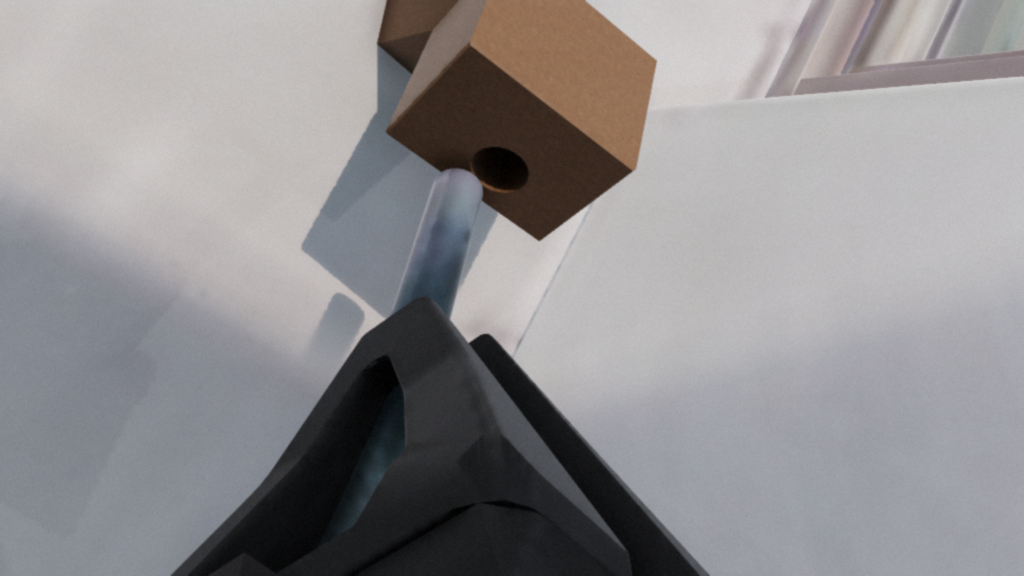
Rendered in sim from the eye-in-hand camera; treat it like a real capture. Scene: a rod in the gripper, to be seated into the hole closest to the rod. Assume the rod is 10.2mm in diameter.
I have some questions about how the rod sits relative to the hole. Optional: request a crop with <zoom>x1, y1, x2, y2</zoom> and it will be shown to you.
<zoom>370, 40, 620, 290</zoom>
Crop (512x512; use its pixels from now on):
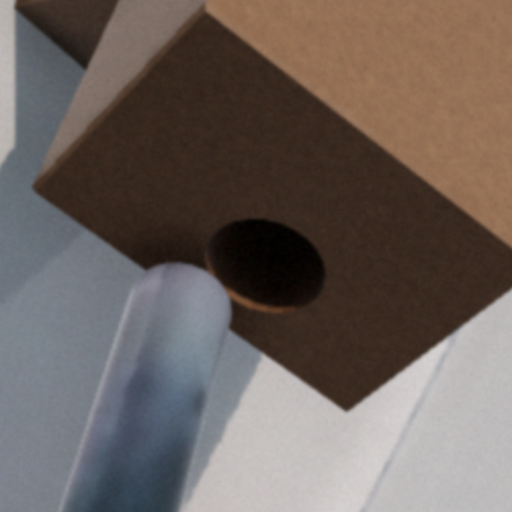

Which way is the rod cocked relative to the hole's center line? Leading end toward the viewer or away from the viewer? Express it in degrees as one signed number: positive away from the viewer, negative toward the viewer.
6

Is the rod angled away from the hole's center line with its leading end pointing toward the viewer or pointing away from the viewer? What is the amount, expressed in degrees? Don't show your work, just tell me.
6° away

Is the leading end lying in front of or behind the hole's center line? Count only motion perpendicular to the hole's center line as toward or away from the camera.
Behind

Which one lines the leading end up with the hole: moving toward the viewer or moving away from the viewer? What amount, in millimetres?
6 mm toward

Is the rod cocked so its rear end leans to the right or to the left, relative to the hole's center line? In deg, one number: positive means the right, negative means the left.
2

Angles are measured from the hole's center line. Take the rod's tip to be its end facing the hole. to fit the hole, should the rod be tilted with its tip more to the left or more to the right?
right

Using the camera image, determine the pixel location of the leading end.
(182, 299)

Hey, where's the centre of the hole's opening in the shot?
(265, 266)

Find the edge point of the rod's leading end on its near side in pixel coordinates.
(195, 260)

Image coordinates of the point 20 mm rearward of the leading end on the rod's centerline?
(143, 432)

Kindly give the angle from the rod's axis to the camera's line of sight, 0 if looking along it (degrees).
40

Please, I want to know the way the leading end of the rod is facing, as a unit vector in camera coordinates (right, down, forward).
[0.14, -0.69, 0.71]

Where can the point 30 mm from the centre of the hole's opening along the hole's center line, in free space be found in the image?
(190, 490)

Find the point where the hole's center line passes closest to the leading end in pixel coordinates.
(259, 282)

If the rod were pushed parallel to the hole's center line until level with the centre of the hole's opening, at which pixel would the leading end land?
(188, 283)
